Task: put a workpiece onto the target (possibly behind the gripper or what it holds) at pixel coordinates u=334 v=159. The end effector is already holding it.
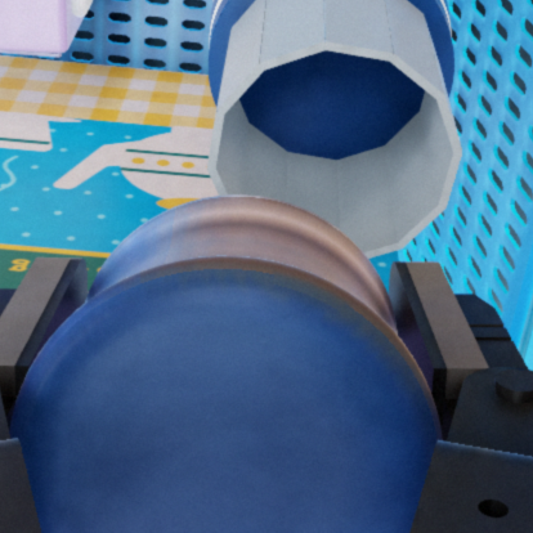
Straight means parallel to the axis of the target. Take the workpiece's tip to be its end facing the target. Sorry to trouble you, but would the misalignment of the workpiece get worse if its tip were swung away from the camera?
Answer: Yes

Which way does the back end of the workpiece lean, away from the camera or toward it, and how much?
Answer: Toward the camera, 16.9 degrees.

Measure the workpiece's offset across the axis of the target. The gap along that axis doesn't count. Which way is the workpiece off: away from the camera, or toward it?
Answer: away

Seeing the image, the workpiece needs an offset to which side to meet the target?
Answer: The right

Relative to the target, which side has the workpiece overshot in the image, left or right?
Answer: Left
